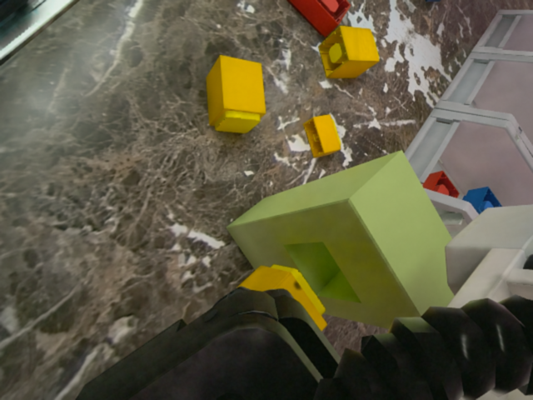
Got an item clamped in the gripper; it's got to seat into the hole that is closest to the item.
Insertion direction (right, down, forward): [0.70, -0.54, 0.47]
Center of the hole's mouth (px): [319, 271]

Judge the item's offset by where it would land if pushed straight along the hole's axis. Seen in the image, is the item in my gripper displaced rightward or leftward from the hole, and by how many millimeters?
Leftward, 2 mm

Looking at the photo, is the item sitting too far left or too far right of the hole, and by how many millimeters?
Too far left, 2 mm
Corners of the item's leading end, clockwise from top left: [271, 263], [298, 268], [328, 312], [298, 301]

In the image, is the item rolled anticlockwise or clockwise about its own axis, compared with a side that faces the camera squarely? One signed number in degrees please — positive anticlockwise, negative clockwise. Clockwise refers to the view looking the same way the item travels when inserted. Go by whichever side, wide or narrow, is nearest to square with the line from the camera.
-27.7

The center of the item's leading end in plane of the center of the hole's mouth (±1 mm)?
No

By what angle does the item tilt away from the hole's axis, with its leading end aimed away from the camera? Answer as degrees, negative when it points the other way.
-4.9
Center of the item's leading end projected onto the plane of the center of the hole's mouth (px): [316, 267]
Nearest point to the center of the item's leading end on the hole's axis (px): [301, 290]
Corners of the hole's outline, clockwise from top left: [282, 244], [322, 241], [361, 303], [316, 295]
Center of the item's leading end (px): [298, 286]
